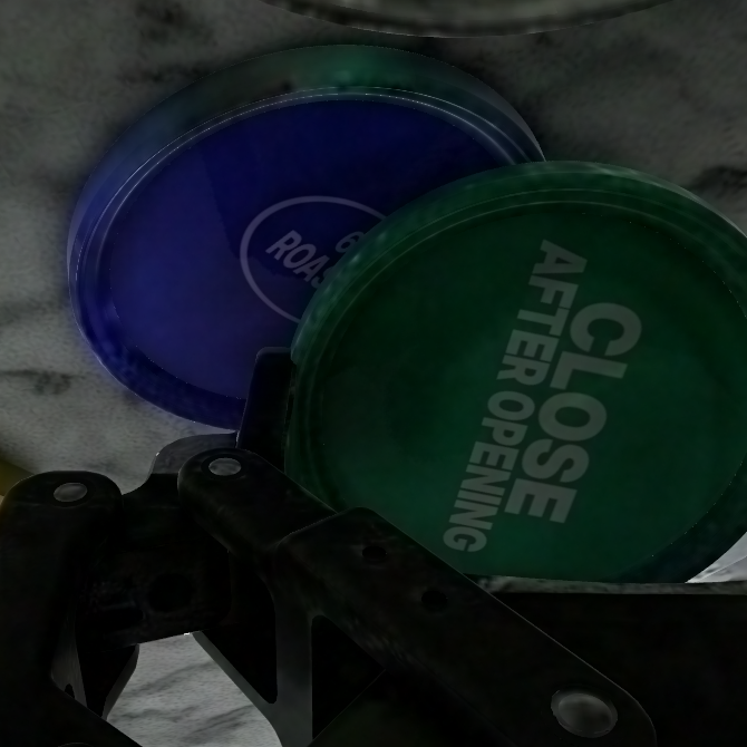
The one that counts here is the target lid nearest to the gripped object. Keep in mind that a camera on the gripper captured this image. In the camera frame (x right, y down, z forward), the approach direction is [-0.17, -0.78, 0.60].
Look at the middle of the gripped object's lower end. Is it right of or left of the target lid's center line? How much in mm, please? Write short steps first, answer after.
Leading end at (534, 410), target lid at (322, 291)
Gap along the axis ≈ 24.1 mm
Pushed straight on, it lands at (495, 308)
Its miss has a component of 159.1 px right
Scale that way ≈ 5.55 px/mm
Offset = 159.1 / 5.55 = 28.7 mm
Final answer: 28.7 mm right

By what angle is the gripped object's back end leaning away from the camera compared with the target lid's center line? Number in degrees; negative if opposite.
-26

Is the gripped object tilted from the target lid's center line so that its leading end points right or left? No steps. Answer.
Right

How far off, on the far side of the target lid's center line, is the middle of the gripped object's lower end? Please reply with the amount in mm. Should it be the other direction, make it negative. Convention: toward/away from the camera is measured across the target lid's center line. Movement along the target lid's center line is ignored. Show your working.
Leading end at (534, 410), target lid at (322, 291)
Gap along the axis ≈ 24.1 mm
Pushed straight on, it lands at (495, 308)
Its miss has a component of 68.6 px away from the camera
Scale that way ≈ 3.62 px/mm
Offset = 68.6 / 3.62 = 19.0 mm
Final answer: 19.0
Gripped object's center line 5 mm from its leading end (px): (539, 424)
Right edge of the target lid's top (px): (562, 213)
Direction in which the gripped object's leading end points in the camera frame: [0.03, -0.48, 0.88]
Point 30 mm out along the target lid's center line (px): (355, 428)
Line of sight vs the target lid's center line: 47 degrees
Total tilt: 26 degrees
